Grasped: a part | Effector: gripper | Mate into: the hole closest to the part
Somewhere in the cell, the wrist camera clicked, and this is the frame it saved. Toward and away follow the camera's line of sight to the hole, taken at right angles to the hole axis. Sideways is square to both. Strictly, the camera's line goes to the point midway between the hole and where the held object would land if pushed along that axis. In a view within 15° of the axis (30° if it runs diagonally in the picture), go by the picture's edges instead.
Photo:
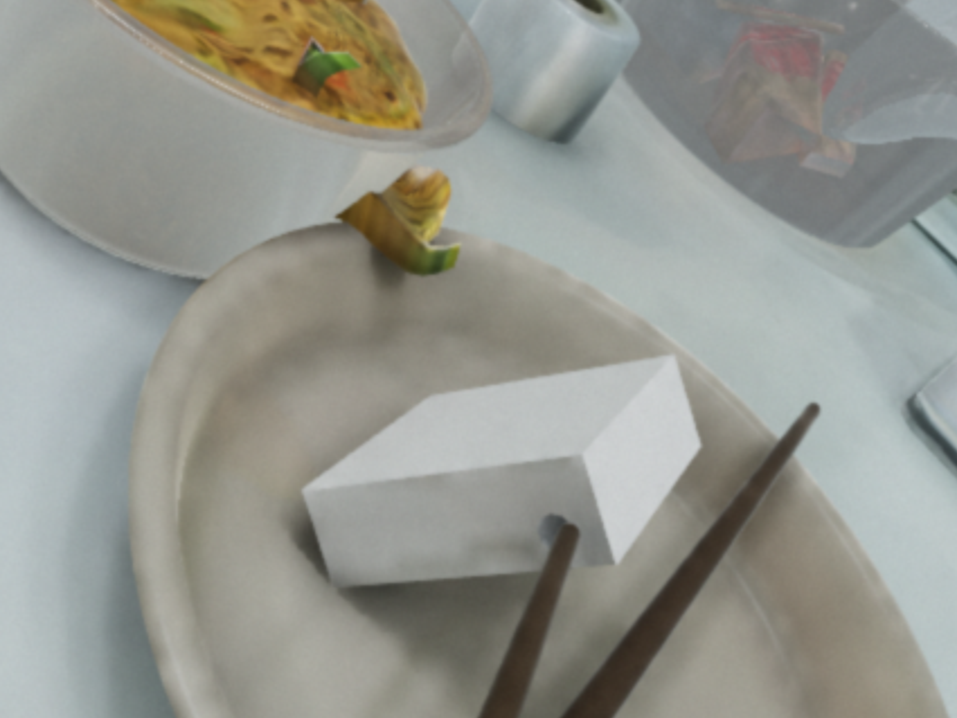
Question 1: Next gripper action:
Swing the part's back end 9.6 deg left and 7.1 deg farther from the camera, pivoting on its leading end. Move the part 1.5 mm left and 3.8 mm farther from the camera. Then push it straight in.
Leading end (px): (571, 529)
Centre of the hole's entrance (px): (556, 532)
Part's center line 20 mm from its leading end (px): (546, 595)
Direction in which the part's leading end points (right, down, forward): [0.21, -0.20, 0.96]
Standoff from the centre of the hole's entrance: 1.6 mm
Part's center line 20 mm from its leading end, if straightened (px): (520, 590)
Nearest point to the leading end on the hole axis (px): (552, 537)
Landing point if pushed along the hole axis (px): (574, 525)
